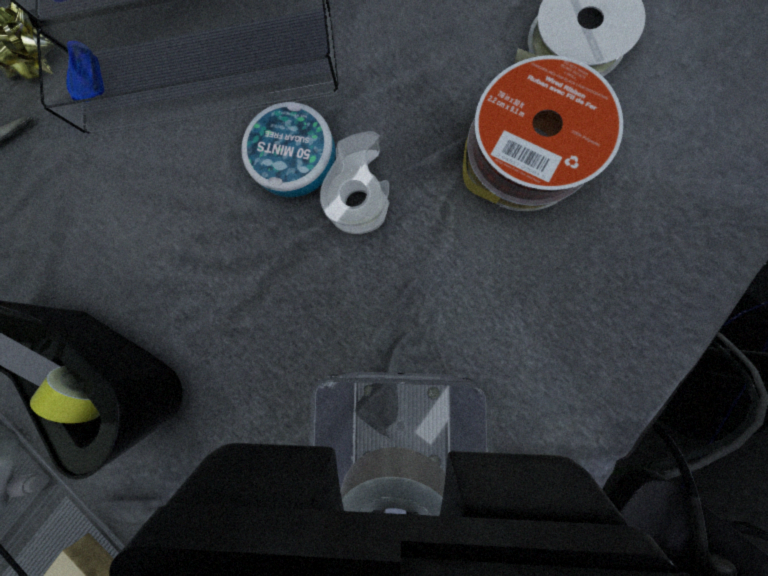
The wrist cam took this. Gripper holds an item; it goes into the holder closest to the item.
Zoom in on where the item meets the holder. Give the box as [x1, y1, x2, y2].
[250, 196, 630, 576]
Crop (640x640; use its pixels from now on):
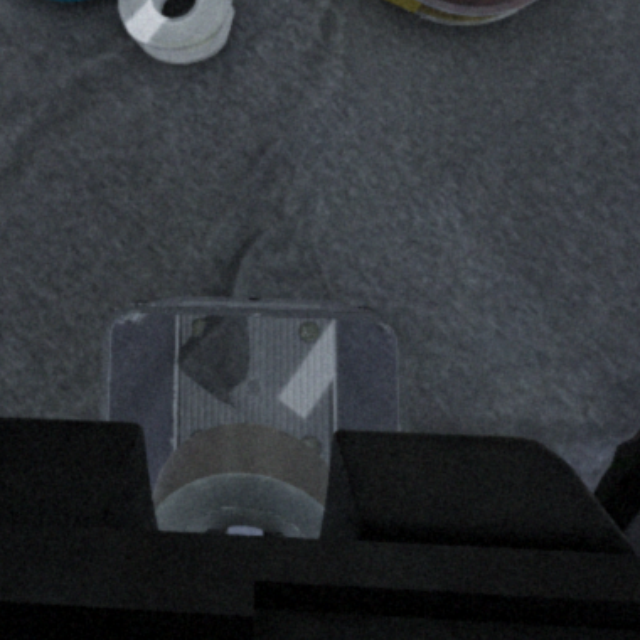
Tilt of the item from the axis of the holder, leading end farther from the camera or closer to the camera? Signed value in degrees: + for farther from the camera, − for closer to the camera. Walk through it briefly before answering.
If it were straight, the item would be seen about 30° from end-on
It's seen about 44° from end-on
Its rear end leans 44 - 30 = 14° farther from the camera, so its leading end points closer to the camera
Answer: -14
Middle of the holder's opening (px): [249, 468]
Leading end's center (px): [247, 509]
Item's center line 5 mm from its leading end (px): [247, 525]
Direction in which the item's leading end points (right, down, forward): [0.08, -0.14, 0.99]
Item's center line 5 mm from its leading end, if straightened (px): [247, 520]
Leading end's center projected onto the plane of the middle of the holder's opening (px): [250, 469]
